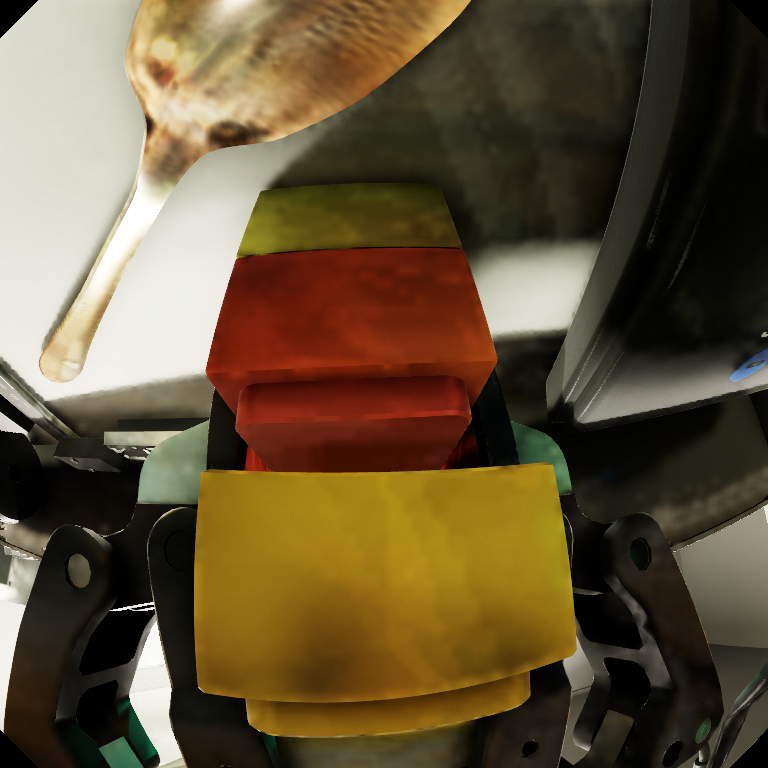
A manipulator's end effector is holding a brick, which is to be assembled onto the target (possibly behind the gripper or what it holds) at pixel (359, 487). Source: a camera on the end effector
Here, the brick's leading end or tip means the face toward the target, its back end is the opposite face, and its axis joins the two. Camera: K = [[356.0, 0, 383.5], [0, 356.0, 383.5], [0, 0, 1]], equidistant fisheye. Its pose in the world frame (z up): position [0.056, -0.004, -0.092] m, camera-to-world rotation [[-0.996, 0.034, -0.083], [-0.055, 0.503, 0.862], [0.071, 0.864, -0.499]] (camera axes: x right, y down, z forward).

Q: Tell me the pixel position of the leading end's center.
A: (361, 520)

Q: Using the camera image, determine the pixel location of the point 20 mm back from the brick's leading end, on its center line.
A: (368, 637)

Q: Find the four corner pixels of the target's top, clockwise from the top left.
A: (222, 422), (483, 410), (416, 510), (309, 515)

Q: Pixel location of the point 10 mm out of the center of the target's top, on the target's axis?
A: (362, 543)

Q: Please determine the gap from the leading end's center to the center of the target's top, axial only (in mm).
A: 6.3 mm

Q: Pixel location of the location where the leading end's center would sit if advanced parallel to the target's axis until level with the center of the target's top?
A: (359, 484)

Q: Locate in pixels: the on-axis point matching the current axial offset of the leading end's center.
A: (361, 522)

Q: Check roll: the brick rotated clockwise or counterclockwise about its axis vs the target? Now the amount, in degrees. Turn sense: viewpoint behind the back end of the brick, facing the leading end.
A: clockwise, 5°

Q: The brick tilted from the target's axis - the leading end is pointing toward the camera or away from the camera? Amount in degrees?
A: toward, 1°

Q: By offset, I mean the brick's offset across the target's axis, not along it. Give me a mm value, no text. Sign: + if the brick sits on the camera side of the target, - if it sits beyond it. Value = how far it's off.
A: 2.0

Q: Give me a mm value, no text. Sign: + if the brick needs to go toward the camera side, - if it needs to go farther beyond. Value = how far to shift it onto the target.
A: -2.0

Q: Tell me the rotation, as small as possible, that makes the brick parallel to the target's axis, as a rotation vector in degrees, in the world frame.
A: [1, -1, 0]

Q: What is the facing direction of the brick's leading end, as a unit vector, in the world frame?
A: [-0.01, -0.02, -1.00]

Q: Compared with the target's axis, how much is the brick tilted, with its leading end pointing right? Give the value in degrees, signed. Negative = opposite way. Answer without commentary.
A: 1

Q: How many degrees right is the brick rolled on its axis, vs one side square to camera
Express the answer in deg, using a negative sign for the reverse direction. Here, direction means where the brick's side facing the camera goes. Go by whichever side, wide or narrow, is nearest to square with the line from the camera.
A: 5

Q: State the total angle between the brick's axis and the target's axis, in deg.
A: 1°
